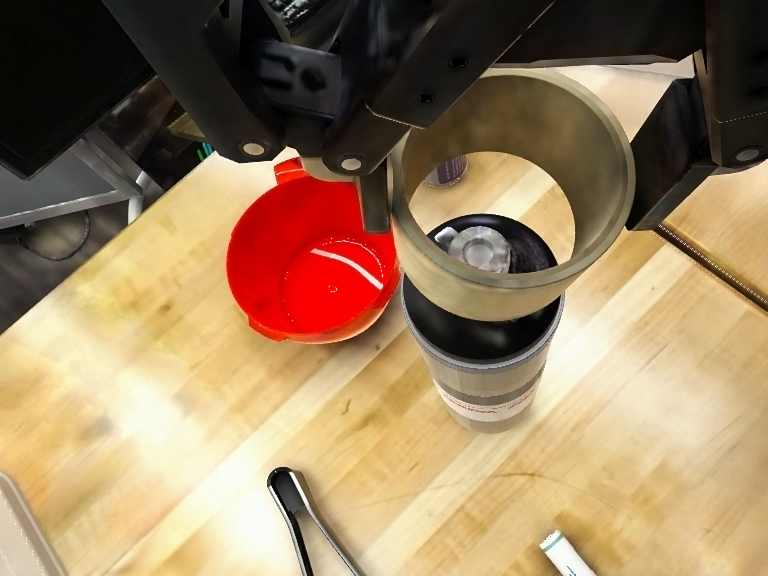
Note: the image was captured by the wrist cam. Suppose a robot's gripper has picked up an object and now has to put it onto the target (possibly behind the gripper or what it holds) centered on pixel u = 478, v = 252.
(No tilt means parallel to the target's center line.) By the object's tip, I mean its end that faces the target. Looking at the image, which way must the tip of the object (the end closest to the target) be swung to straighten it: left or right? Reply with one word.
right
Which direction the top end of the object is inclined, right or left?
It is inclined to the right.
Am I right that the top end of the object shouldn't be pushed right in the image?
Yes
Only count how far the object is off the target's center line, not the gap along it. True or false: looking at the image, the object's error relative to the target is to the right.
True
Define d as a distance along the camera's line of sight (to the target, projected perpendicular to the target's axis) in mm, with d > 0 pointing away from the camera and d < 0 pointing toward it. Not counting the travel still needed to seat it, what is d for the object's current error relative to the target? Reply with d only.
-3
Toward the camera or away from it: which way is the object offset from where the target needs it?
Toward
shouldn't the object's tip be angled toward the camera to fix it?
yes
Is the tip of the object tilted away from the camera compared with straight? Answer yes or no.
yes
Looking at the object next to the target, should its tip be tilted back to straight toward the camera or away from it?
Its tip should be tilted back toward the camera.
